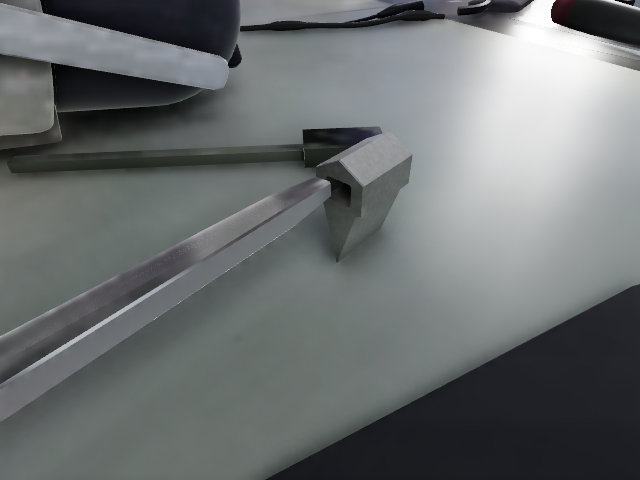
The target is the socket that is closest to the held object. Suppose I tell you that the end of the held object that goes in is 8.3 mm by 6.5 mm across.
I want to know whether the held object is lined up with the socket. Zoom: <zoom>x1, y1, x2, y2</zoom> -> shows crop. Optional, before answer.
<zoom>240, 100, 370, 230</zoom>
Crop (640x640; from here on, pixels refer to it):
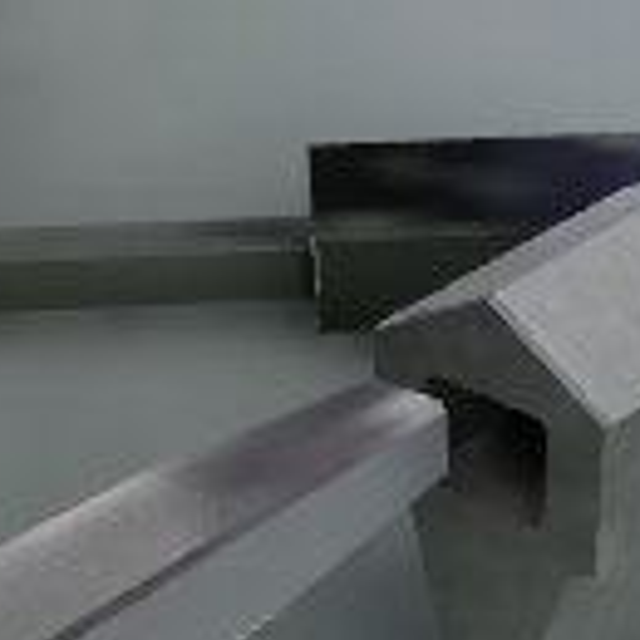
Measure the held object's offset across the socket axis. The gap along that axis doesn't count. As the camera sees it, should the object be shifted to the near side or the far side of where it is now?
the far side
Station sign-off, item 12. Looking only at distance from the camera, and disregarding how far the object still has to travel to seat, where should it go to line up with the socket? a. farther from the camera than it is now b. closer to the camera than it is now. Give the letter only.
a
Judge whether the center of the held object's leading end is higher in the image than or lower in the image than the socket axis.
Higher
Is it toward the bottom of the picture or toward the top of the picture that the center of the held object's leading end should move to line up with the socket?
Down
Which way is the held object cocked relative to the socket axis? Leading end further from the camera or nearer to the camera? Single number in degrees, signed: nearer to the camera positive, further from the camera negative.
0
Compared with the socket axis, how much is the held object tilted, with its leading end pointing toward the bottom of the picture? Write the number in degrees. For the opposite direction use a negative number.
0
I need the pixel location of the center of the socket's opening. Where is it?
(483, 451)
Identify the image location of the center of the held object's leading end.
(408, 426)
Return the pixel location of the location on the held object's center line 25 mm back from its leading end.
(72, 625)
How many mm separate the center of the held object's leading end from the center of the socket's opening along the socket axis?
4.9 mm
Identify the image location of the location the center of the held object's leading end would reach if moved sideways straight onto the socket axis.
(428, 485)
